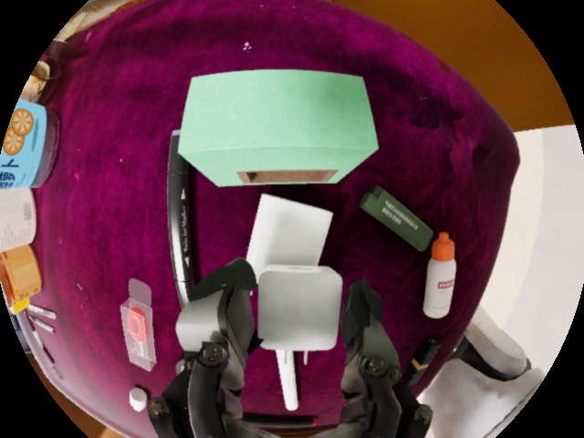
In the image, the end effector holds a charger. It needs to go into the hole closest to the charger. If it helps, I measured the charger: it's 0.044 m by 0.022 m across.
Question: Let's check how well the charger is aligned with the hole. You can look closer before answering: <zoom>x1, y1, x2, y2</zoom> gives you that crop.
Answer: <zoom>110, 140, 390, 420</zoom>
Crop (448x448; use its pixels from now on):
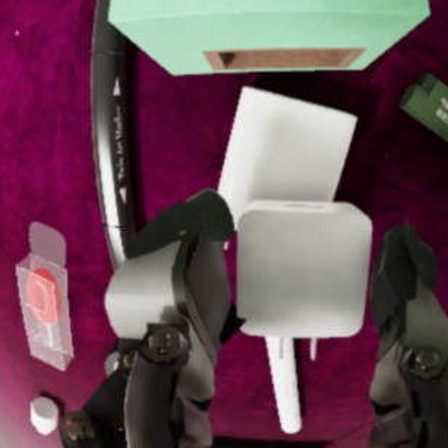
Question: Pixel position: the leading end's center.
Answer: [304, 206]
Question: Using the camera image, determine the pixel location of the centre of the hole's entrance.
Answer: [283, 59]
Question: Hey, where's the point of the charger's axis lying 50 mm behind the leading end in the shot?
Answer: [298, 329]
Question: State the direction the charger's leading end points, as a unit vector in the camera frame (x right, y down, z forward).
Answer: [0.04, -1.00, 0.07]
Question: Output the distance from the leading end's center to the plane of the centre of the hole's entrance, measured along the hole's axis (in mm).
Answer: 53.0 mm
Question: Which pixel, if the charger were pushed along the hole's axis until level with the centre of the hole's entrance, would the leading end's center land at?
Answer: [298, 57]
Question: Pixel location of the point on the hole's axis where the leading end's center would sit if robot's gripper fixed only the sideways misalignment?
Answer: [289, 205]
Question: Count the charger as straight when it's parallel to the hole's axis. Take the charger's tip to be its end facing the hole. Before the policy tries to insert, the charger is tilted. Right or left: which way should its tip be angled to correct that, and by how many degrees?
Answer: Left, 5 degrees
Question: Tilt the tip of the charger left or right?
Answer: Left
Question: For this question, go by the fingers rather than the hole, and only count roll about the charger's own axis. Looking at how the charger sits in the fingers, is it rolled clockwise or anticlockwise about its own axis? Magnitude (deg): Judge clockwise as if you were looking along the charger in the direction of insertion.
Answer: Clockwise, 2°
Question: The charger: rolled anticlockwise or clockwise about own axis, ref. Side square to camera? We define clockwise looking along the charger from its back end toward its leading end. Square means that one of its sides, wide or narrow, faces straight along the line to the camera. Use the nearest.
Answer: Clockwise
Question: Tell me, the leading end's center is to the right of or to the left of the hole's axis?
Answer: Right
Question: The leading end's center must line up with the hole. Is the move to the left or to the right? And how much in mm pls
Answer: Left, 5.5 mm
